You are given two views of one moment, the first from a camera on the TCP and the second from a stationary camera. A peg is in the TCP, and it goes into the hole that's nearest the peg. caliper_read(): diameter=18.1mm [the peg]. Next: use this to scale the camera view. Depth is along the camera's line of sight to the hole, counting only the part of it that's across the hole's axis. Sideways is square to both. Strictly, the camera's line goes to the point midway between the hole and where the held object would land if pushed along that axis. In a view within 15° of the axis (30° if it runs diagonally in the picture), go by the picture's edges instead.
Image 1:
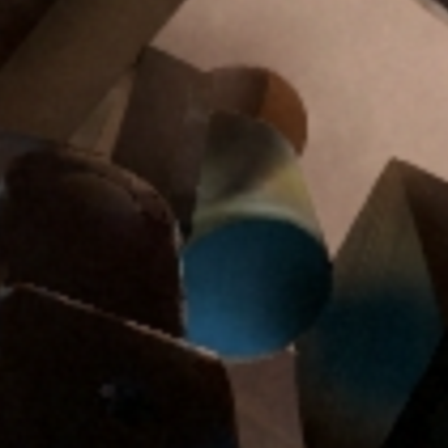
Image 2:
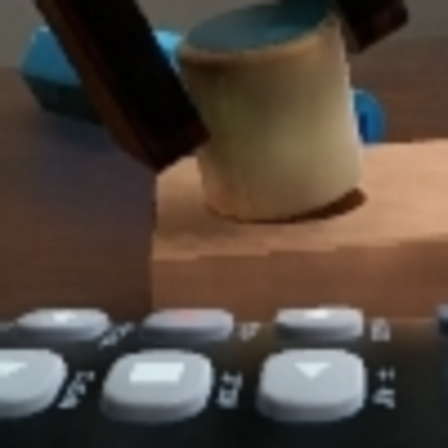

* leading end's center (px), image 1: (212, 181)
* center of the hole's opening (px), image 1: (224, 145)
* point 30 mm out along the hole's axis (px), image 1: (341, 317)
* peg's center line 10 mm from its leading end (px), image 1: (226, 238)
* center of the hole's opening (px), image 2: (284, 200)
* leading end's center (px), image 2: (285, 185)
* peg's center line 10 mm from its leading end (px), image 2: (269, 103)
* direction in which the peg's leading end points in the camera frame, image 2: [0.25, 0.92, 0.29]
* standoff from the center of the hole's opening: 2.7 mm
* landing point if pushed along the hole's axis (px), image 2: (286, 208)
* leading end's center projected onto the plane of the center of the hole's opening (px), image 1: (204, 168)

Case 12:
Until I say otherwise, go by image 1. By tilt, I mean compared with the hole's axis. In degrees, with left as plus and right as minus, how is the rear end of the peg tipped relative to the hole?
+10.9°

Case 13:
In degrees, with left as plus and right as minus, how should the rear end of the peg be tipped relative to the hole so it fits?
-10.9°

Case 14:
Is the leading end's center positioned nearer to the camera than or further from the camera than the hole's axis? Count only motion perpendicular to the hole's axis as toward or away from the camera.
further

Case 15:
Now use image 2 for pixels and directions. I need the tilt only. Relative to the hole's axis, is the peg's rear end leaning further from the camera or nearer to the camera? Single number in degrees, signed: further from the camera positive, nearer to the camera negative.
-9.1
